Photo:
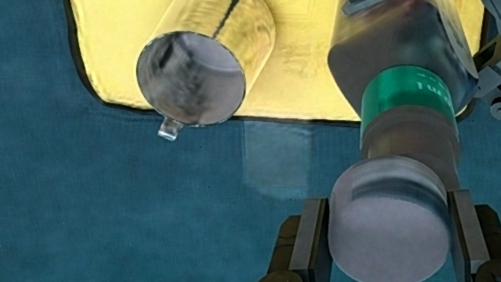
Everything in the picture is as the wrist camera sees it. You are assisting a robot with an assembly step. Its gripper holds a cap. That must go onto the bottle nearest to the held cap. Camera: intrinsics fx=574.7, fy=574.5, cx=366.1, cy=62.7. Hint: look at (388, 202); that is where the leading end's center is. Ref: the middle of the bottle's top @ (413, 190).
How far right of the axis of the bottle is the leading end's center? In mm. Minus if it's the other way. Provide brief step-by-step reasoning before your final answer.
Leading end at (388, 202), bottle at (413, 190)
Gap along the axis ≈ 3.3 mm
Pushed straight on, it lands at (388, 195)
Its miss has a component of 25.5 px left
Scale that way ≈ 2.92 px/mm
Offset = 25.5 / 2.92 = 8.7 mm
So: -8.7
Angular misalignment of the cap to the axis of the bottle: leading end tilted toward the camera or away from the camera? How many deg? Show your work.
If it were straight, the cap would be seen about 42° from end-on
It's seen about 40° from end-on
Its tail end leans 42 - 40 = 2° toward the camera, so its leading end points away from the camera
So: 2 degrees away
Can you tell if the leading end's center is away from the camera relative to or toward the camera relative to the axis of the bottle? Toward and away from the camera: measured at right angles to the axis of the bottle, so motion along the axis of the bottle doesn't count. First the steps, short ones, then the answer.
Leading end at (388, 202), bottle at (413, 190)
Gap along the axis ≈ 3.3 mm
Pushed straight on, it lands at (388, 195)
Its miss has a component of 4.3 px away from the camera
Scale that way ≈ 2.27 px/mm
Offset = 4.3 / 2.27 = 1.9 mm
So: Away
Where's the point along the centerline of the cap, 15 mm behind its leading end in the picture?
(389, 233)
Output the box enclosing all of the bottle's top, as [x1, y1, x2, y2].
[367, 153, 460, 225]
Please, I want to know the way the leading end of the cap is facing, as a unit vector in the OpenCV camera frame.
[0.01, -0.45, 0.89]
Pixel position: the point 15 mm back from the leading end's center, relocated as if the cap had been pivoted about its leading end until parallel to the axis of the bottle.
(388, 234)
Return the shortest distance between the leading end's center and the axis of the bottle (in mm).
8.9
